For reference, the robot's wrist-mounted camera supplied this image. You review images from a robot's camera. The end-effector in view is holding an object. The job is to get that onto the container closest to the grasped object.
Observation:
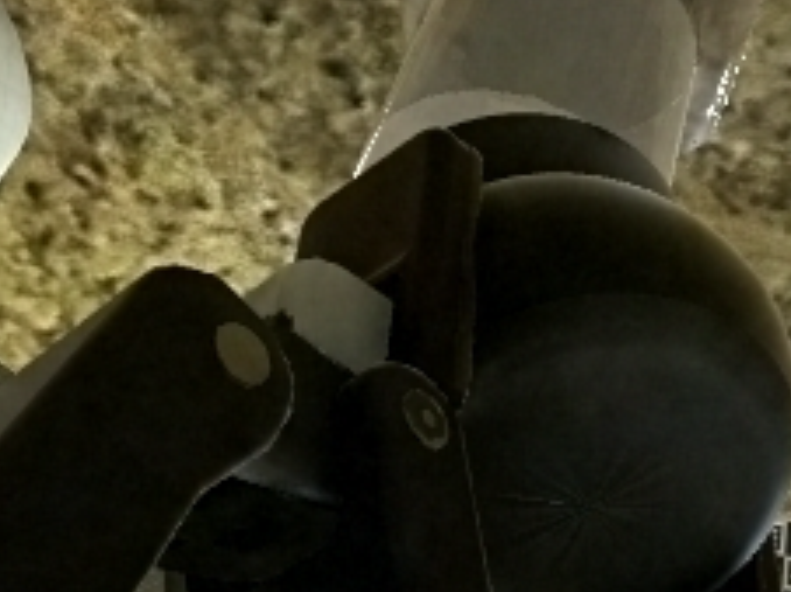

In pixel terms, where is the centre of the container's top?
[503, 220]
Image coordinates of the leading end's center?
[507, 286]
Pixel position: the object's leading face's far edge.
[476, 438]
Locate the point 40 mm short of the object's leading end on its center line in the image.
[583, 485]
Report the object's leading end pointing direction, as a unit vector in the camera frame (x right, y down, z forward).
[-0.21, -0.56, 0.80]
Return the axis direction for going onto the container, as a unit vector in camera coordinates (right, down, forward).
[0.20, -0.71, 0.67]
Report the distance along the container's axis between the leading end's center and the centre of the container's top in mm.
14.0 mm
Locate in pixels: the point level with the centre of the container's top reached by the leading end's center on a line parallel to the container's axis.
[530, 216]
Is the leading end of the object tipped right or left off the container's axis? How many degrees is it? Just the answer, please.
left, 19.8°
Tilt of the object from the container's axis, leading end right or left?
left
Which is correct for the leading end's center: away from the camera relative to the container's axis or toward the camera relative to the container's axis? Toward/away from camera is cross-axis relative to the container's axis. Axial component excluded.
toward
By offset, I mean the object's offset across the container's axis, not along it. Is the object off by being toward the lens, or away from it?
Toward the lens, 2.3 mm.
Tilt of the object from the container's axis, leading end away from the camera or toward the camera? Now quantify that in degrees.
away, 18.0°
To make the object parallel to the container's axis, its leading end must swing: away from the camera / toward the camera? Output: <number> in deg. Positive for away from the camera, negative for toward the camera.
-18.0
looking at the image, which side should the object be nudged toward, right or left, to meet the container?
left
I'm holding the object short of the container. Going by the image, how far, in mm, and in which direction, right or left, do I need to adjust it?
3.1 mm, left
